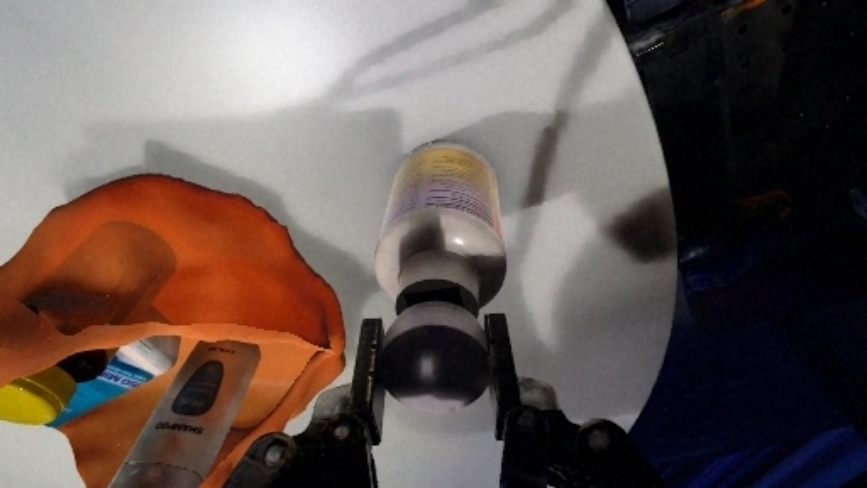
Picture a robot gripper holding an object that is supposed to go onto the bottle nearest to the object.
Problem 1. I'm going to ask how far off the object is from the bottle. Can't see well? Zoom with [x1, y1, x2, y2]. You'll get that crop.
[330, 240, 500, 410]
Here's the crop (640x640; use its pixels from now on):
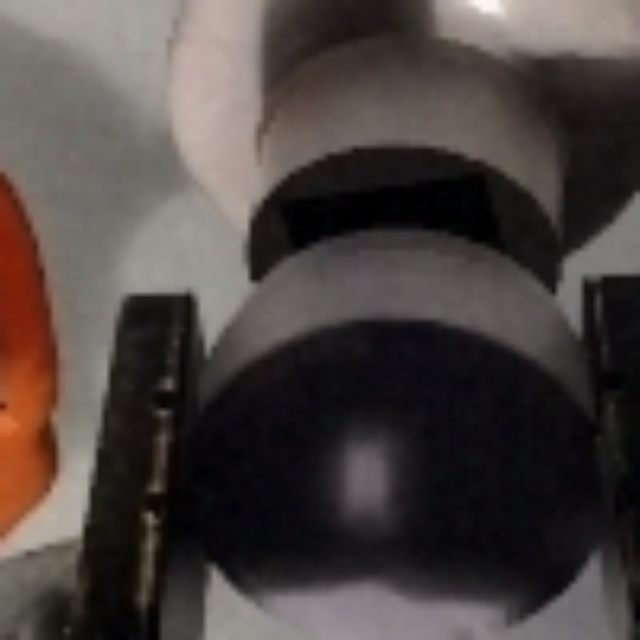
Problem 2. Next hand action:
Swing the object's back end 11° to the far side, pivoting on its leading end. Move the object 8.7 mm to the near side. Then guide it straight on.
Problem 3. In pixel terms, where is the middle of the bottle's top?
[403, 262]
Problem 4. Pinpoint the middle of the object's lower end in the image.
[401, 381]
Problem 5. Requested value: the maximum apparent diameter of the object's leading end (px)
362
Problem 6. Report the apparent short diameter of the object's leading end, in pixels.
289
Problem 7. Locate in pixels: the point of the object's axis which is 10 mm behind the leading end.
[398, 448]
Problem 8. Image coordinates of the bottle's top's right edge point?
[562, 274]
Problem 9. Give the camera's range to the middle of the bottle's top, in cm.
16.8 cm
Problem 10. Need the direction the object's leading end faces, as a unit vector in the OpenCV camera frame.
[0.03, -0.43, 0.90]
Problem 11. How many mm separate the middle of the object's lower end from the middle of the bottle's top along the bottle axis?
7.9 mm
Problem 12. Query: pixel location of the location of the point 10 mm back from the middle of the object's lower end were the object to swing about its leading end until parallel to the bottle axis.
[395, 462]
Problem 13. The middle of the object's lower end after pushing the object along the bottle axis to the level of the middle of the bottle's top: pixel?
[405, 322]
